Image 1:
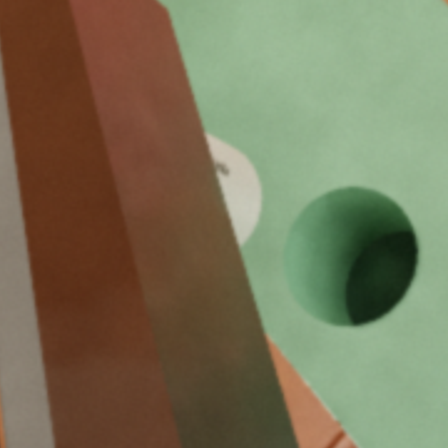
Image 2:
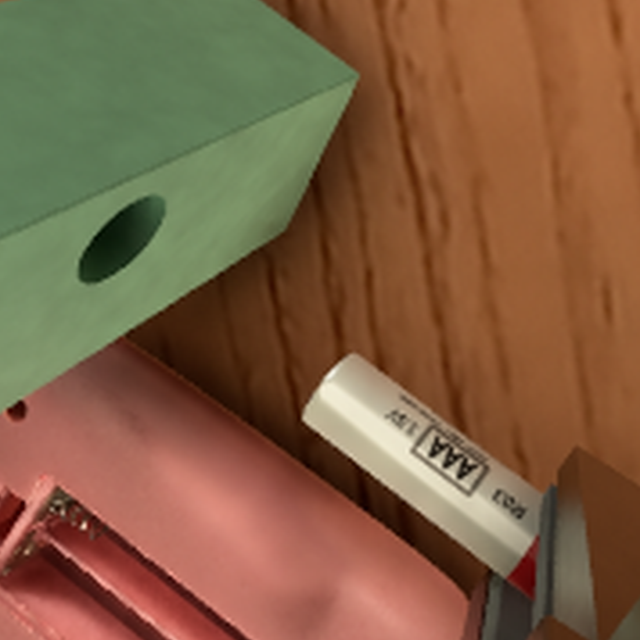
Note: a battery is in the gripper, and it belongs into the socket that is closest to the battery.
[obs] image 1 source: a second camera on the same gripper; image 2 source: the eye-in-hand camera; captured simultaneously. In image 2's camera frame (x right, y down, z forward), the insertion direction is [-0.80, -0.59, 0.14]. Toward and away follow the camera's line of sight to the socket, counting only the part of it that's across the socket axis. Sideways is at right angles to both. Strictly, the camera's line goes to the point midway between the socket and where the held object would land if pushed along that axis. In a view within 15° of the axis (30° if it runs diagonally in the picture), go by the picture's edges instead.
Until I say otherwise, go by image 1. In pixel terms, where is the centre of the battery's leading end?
(207, 202)
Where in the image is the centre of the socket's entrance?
(349, 255)
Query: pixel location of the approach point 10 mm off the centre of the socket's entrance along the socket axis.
(319, 235)
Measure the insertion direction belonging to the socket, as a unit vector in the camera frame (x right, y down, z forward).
[0.34, 0.34, 0.88]
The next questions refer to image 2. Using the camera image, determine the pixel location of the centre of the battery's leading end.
(328, 385)
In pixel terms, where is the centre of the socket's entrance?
(123, 239)
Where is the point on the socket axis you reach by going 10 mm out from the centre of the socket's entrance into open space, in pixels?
(180, 285)
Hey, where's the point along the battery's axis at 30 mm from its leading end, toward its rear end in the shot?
(523, 535)
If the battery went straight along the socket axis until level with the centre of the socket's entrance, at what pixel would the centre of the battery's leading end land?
(128, 224)
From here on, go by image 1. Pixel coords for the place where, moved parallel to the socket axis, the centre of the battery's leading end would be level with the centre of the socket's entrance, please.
(330, 276)
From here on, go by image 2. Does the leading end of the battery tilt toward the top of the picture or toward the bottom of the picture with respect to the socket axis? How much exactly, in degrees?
down, 1°
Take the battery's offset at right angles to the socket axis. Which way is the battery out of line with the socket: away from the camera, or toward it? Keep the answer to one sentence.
It is out of line toward the camera.
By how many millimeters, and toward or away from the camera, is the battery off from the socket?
2.3 mm toward the camera.
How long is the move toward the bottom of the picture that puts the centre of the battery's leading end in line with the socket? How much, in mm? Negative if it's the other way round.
1.9
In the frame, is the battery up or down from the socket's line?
It's up from the line in the frame.
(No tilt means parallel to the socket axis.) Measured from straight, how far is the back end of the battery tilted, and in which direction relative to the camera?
3°, toward the camera
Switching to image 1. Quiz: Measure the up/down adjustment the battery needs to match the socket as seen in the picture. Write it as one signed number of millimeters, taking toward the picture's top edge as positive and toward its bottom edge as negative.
+2.0 mm
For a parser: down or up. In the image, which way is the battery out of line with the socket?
down
